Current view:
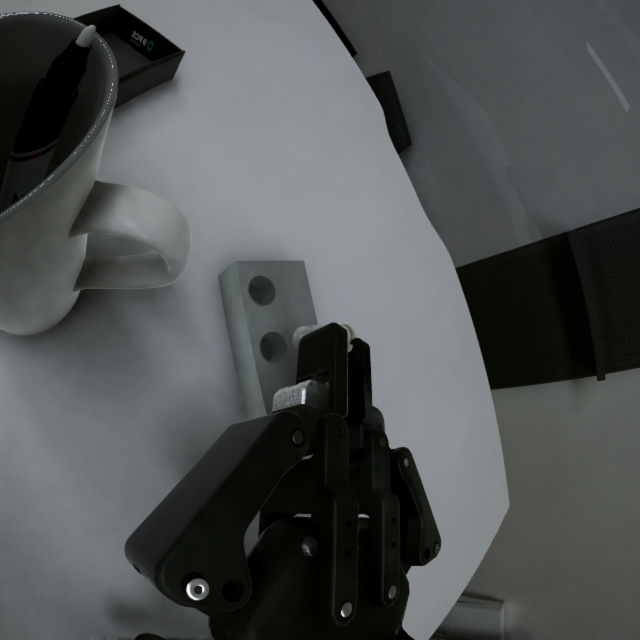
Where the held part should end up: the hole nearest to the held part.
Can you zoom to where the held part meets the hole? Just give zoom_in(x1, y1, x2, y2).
zoom_in(230, 300, 330, 400)
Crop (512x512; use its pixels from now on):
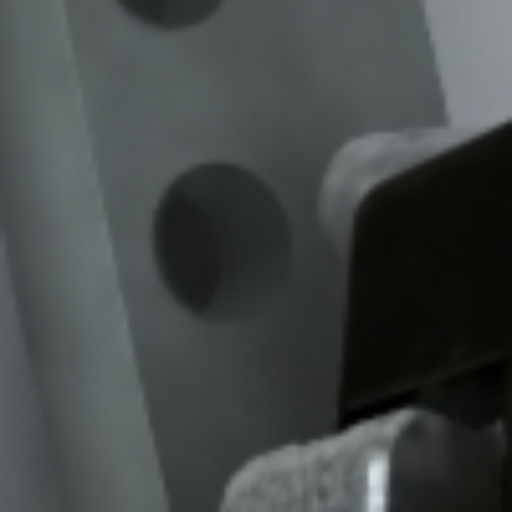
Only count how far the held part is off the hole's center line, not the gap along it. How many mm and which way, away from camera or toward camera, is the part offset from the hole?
4.6 mm toward the camera.
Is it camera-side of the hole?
Yes.
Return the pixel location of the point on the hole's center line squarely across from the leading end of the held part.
(412, 194)
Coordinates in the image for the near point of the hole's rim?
(154, 259)
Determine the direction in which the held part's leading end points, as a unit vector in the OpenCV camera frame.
[-0.68, 0.11, 0.73]
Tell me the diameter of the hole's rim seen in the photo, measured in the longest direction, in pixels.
163
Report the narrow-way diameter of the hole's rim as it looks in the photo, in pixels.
138
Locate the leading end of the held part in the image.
(377, 210)
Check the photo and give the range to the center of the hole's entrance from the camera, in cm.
18.6 cm
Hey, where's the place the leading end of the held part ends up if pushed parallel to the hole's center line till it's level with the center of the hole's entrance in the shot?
(191, 256)
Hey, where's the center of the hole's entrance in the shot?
(224, 242)
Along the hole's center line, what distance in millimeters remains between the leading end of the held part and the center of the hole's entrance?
35.8 mm
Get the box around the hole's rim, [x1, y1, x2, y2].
[152, 162, 292, 323]
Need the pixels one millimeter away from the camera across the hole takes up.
7.5
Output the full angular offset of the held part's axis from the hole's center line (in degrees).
6
